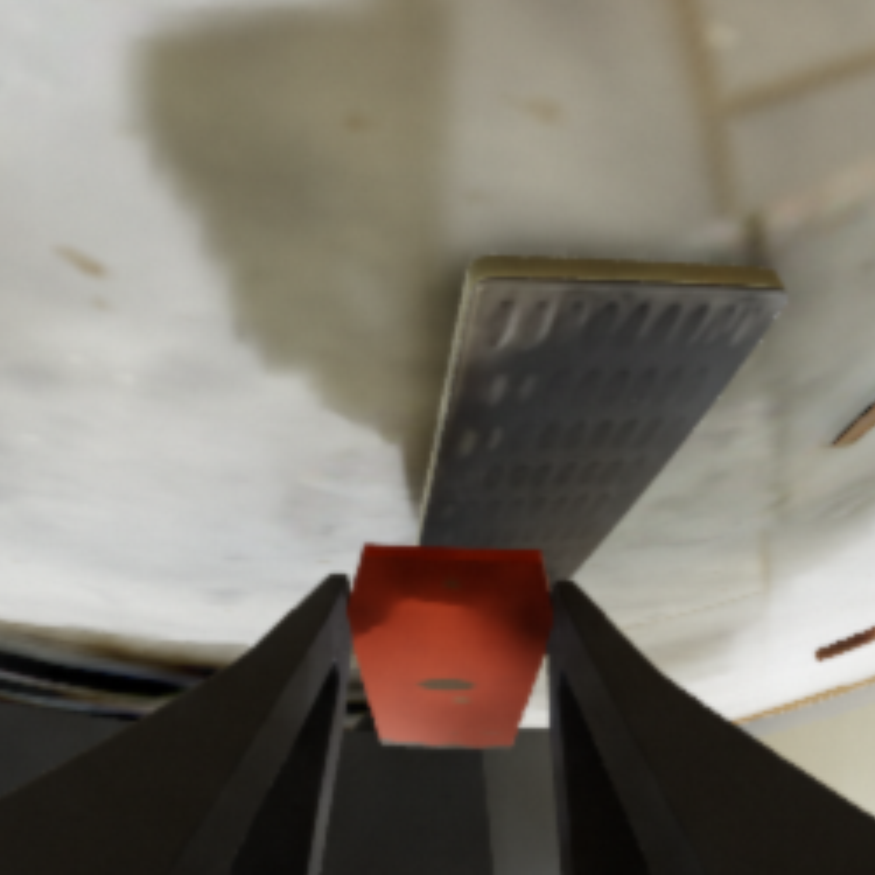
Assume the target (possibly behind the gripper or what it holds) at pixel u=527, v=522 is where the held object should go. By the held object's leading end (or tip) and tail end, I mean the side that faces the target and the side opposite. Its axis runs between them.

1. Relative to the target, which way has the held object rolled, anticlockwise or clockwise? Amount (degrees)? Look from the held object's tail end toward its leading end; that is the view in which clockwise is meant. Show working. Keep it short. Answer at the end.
Across its leading end, its midline runs from [364, 674] to [532, 680]
Matched to the target, that would run from [364, 671] to [531, 683]
So it's rolled about 6° anticlockwise
So: anticlockwise, 6 degrees

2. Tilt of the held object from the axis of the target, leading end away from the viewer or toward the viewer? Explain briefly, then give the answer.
If it were straight, the held object would be seen about 81° from end-on
It's seen about 69° from end-on
Its tail end leans 81 - 69 = 12° toward the viewer, so its leading end points away from the viewer
So: away

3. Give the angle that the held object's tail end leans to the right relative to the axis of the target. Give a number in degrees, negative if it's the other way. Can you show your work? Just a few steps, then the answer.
Leading end at [448, 679]
10 mm back along its center line: [446, 724]
If it were straight, that would be at [452, 726]
The difference has a component of 5.2 px to the left
At about 5.11 px/mm, that's 5.2 / 5.11 = 1.0 mm
Its tail end leans asin(1.0 / 10) = 6° that way, so its leading end points to the right
So: -6

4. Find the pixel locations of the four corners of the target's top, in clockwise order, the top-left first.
[471, 278], [797, 290], [546, 607], [402, 615]

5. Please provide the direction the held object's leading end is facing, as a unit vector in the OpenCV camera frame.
[0.05, -0.67, 0.74]

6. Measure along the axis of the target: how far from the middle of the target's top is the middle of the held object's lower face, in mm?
37.2 mm

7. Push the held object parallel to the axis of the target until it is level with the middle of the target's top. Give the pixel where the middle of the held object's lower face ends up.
[435, 513]
